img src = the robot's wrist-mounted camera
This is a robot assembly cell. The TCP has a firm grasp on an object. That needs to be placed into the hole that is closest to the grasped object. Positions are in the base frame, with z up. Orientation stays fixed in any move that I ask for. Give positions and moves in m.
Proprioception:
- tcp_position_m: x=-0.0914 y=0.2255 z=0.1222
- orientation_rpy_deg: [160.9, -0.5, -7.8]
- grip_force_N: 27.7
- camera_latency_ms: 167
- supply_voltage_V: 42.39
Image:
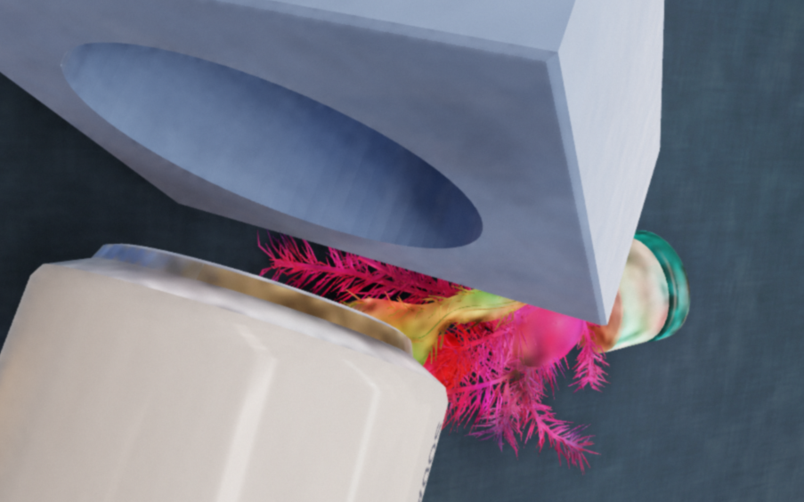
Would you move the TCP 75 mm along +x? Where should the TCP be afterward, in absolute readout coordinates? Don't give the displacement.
x=-0.0164 y=0.2255 z=0.1222
